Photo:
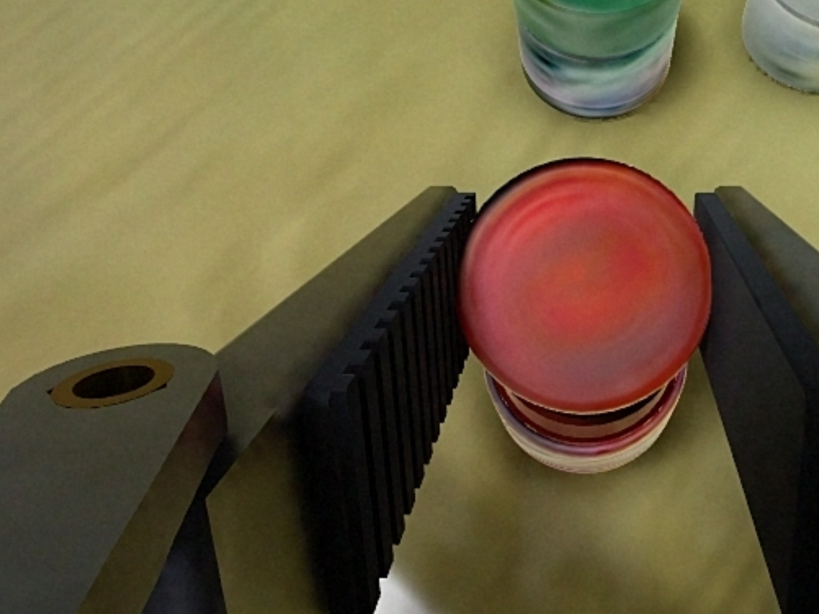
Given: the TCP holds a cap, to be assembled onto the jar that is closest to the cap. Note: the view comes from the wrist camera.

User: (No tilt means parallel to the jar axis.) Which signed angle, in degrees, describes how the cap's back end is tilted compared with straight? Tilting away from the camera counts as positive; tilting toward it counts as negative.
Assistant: -13°

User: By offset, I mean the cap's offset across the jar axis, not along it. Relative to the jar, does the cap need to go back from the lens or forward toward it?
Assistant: Forward toward the lens, 3.7 mm.

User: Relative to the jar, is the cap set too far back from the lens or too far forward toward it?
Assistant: Too far back from the lens, 3.7 mm.

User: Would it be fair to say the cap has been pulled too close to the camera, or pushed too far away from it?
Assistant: pushed
